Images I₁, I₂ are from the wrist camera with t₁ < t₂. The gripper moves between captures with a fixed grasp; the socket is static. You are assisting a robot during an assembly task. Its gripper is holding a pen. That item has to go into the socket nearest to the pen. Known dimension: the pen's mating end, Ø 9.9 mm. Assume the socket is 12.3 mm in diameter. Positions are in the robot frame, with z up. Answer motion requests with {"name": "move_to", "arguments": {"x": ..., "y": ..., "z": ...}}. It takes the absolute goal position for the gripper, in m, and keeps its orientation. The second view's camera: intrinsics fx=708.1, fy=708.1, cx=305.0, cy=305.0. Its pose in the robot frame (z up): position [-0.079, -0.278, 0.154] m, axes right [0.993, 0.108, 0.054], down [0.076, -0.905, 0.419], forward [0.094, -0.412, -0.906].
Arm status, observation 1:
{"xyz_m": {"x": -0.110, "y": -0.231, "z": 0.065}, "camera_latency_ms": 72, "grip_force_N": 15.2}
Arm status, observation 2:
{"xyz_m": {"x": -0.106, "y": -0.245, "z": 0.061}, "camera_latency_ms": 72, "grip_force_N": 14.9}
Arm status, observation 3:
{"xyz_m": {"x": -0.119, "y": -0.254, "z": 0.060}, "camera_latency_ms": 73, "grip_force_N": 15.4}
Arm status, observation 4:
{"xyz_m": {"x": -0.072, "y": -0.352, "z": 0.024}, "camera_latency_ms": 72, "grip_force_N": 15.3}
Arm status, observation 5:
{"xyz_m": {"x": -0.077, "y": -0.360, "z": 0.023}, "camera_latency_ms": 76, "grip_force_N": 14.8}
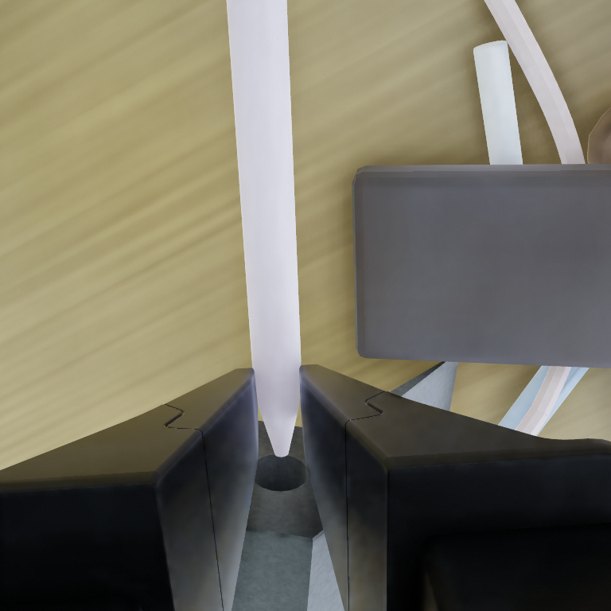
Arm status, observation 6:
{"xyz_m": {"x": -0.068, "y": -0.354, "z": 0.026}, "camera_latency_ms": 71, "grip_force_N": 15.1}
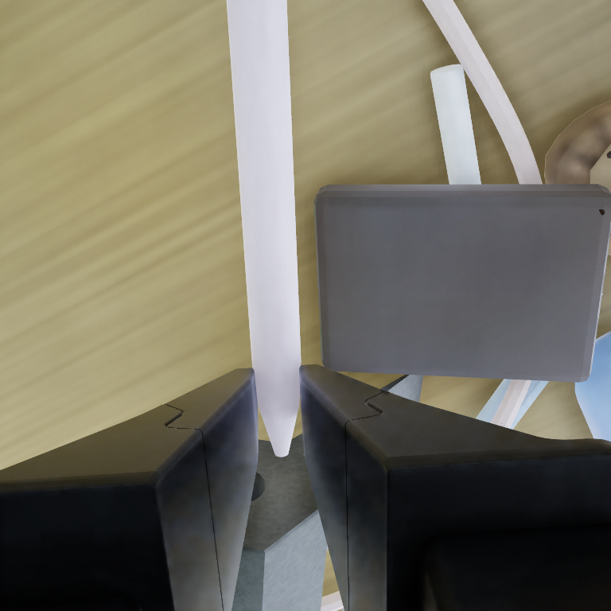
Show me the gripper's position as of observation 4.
{"x": -0.072, "y": -0.352, "z": 0.024}
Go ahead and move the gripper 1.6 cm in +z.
{"name": "move_to", "arguments": {"x": -0.068, "y": -0.354, "z": 0.042}}
